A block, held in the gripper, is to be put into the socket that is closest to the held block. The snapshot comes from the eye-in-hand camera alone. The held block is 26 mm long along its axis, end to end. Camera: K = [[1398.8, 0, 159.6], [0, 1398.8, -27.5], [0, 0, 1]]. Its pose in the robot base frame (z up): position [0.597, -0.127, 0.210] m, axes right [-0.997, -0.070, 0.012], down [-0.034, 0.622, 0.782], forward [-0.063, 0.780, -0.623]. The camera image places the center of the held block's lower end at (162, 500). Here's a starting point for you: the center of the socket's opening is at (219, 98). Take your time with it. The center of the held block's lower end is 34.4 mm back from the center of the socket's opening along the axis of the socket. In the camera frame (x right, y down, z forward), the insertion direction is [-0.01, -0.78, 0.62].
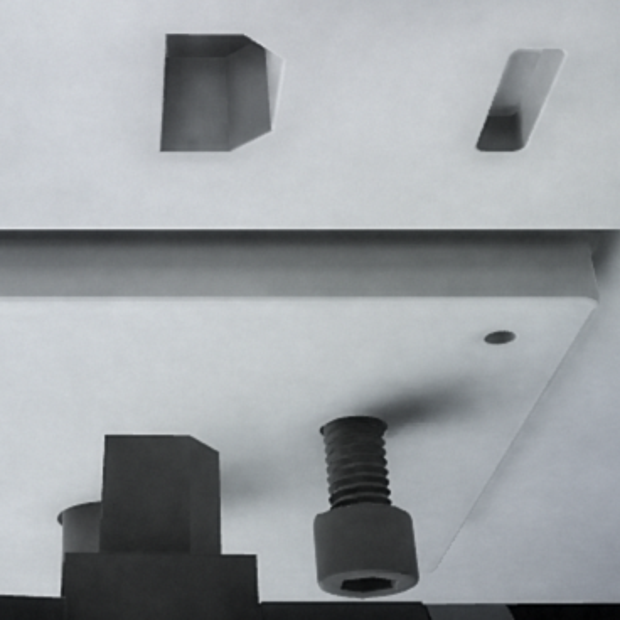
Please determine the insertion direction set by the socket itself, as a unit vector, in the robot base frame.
[0.00, 0.00, -1.00]
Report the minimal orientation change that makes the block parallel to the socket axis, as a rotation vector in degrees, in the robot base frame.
[-13, -2, 0]
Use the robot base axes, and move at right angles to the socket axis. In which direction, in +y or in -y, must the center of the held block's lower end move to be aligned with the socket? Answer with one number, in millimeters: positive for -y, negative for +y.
2
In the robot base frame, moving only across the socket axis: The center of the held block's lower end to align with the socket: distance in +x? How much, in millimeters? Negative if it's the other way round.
-5
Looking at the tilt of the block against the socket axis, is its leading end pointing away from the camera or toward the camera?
away
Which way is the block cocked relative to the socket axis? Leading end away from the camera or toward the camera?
away
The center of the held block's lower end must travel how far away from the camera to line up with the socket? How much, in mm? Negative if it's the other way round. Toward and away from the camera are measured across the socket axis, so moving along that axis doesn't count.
-2
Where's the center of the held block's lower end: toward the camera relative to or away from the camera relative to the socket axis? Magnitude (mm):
2 mm away
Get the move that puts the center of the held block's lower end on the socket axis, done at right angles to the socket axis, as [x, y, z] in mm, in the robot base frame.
[-5.3, -2.1, 0.0]
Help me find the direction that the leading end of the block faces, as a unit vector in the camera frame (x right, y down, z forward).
[0.01, -0.61, 0.79]
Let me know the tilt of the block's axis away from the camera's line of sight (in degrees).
59
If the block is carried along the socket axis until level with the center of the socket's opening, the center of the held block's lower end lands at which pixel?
(157, 109)
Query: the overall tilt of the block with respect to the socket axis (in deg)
14
